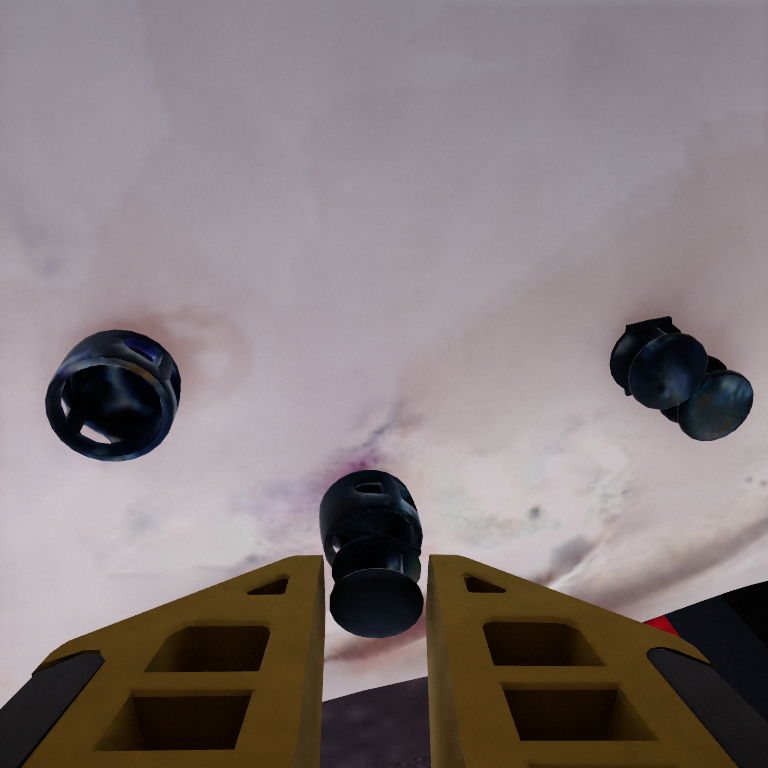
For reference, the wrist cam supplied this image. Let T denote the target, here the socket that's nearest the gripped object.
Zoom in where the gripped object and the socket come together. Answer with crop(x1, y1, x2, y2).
crop(270, 460, 490, 680)
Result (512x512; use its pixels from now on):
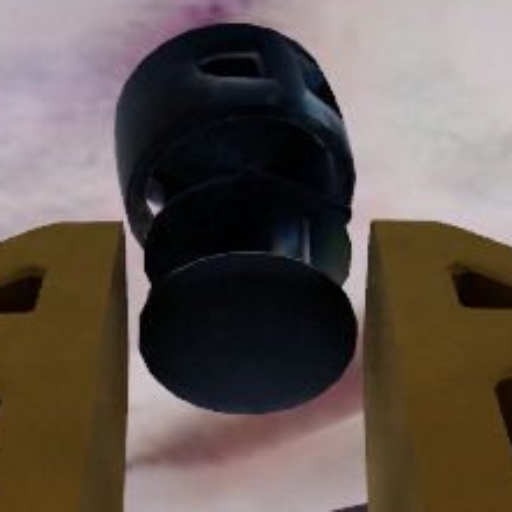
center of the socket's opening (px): (243, 199)
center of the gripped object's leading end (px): (247, 248)
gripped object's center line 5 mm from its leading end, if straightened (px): (260, 305)

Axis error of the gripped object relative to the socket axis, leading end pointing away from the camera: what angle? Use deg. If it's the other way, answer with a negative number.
-4

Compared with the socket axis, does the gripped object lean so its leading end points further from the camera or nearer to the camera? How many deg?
4° nearer
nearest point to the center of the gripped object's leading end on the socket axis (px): (261, 277)
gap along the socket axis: 7.7 mm

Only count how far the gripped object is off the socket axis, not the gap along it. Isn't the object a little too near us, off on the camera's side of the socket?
Yes

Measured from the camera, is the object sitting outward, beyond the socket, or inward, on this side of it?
Inward
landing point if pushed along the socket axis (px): (229, 170)

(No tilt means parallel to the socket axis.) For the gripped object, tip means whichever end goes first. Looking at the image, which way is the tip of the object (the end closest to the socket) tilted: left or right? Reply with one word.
right

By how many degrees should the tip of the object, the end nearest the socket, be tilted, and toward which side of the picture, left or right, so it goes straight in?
10° to the left
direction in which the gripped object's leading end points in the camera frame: [-0.01, -0.52, 0.85]
